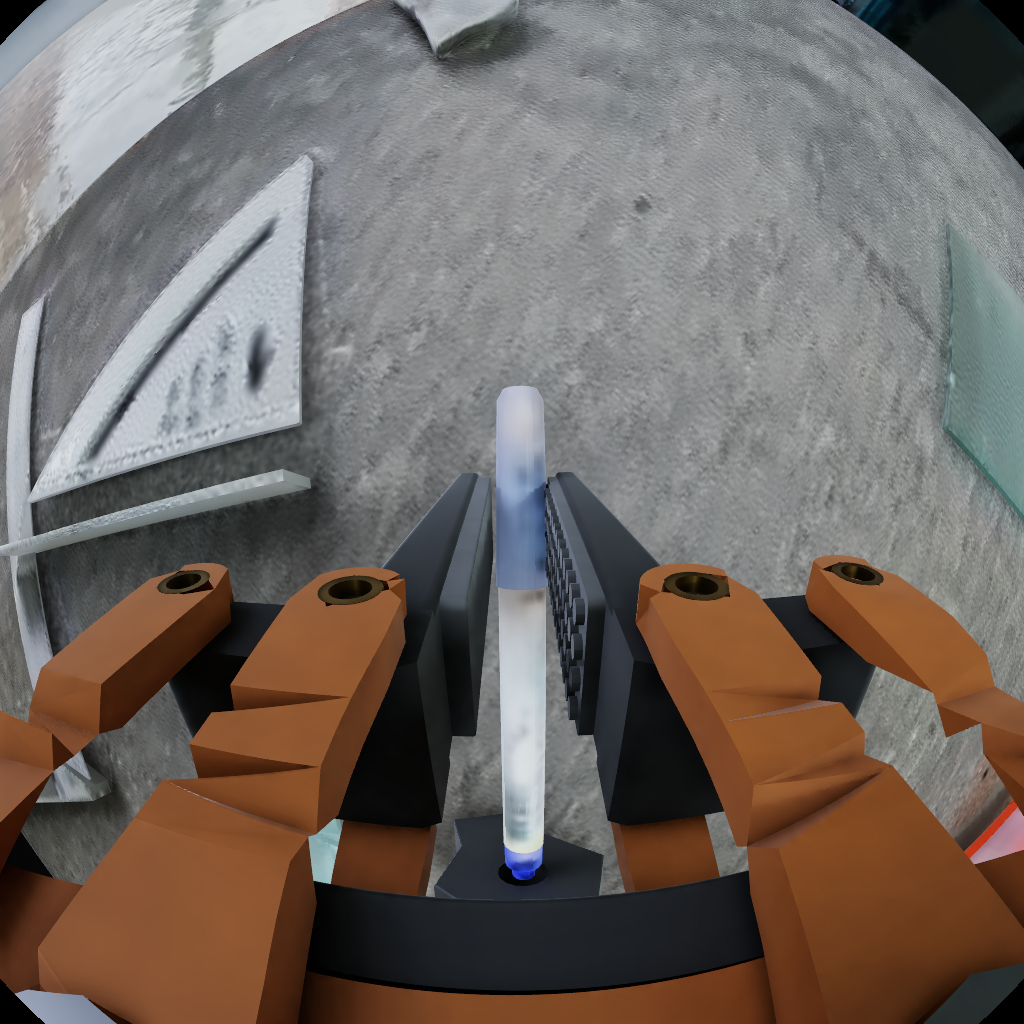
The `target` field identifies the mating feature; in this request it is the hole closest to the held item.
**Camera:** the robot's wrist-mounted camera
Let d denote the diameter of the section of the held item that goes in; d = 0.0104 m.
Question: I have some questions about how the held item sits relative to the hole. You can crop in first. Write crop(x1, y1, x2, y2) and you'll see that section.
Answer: crop(430, 780, 590, 940)
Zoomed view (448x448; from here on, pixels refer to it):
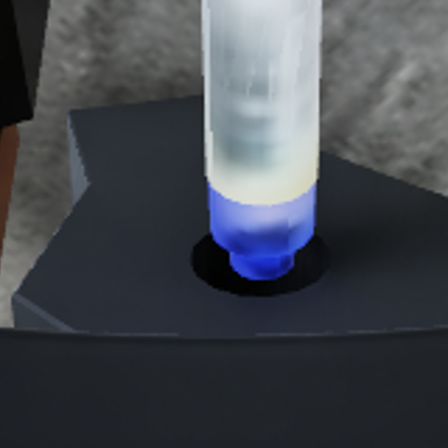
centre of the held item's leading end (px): (262, 259)
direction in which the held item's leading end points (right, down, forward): [0.01, 1.00, 0.02]
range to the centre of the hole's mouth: 15.4 cm
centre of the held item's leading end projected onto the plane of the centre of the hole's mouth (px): (262, 270)
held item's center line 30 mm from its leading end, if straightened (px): (260, 19)
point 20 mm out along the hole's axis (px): (259, 106)
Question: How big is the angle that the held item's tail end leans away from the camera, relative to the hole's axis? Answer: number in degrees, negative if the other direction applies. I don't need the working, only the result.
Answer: -8.6
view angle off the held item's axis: 45.5°
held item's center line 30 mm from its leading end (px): (262, 42)
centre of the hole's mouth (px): (260, 257)
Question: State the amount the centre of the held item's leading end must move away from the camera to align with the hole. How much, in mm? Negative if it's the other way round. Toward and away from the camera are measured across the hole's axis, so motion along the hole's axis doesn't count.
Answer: 2.5
